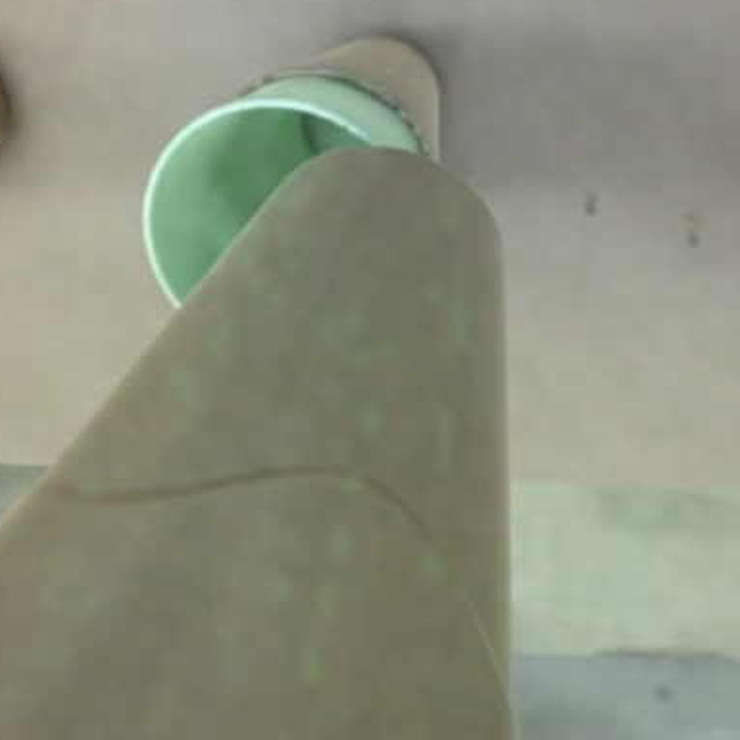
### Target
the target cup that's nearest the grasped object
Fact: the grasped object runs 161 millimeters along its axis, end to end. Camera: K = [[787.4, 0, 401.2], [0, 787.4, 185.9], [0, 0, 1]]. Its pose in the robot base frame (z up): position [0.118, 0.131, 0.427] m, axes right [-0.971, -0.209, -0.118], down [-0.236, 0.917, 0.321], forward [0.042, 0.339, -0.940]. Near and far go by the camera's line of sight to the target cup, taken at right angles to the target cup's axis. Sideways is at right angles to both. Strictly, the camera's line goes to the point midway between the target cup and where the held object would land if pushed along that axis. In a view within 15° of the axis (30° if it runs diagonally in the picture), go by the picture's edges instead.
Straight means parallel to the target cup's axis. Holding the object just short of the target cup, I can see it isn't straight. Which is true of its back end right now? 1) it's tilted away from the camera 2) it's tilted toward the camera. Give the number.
1

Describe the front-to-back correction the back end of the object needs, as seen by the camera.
Leaning toward the camera

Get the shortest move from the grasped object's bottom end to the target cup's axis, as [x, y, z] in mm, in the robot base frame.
[33.3, 15.7, 0.0]

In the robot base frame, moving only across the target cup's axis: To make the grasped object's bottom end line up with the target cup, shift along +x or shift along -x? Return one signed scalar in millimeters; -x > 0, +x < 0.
-33

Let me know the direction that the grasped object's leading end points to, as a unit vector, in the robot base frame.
[-0.02, -0.19, -0.98]

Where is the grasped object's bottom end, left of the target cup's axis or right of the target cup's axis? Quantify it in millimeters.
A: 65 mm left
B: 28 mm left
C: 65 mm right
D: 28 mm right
D

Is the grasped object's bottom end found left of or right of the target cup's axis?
right

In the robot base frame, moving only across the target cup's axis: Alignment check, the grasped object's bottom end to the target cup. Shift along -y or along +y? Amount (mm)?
+y, 16 mm

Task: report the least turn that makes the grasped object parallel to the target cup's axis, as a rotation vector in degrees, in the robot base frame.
[11, -1, 0]

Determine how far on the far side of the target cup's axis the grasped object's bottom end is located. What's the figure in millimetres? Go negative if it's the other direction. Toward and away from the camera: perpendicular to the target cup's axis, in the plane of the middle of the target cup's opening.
-24

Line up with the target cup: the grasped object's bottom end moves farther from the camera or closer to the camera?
farther

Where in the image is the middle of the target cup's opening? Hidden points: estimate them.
[279, 240]

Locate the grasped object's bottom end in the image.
[383, 251]

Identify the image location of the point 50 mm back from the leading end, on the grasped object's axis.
[338, 379]

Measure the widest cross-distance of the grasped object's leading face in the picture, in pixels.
243 px

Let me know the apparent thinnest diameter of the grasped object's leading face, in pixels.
197 px

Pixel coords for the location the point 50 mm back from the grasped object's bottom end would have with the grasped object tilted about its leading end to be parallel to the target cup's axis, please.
[350, 345]

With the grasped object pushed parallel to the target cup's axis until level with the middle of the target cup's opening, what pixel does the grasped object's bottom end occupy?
[394, 220]
